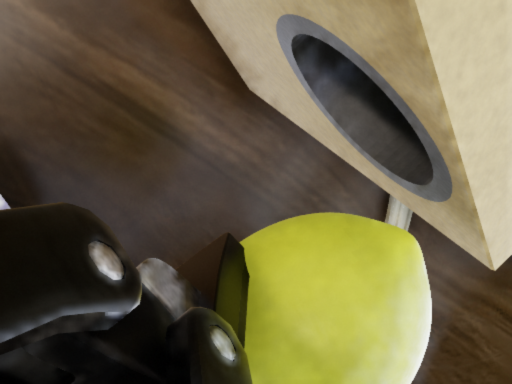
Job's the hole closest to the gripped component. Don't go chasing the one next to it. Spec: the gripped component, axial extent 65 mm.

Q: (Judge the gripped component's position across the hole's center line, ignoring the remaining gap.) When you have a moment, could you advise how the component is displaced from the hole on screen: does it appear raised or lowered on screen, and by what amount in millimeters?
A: Lowered, 28.8 mm

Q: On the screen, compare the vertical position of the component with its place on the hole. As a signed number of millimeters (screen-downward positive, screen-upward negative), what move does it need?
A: -28.8 mm

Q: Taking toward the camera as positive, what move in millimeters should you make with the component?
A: -19.9 mm

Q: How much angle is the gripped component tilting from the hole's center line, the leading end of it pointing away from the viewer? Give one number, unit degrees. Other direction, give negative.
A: -11

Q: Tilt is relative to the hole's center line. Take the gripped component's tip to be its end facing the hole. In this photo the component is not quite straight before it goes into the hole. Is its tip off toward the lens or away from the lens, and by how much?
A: Toward the lens, 11°
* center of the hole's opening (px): (358, 112)
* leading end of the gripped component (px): (414, 237)
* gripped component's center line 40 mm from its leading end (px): (269, 357)
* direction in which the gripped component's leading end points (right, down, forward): [0.74, -0.66, -0.13]
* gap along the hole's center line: 15.8 mm
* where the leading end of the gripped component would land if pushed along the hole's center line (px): (469, 185)
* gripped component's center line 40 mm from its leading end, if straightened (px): (271, 372)
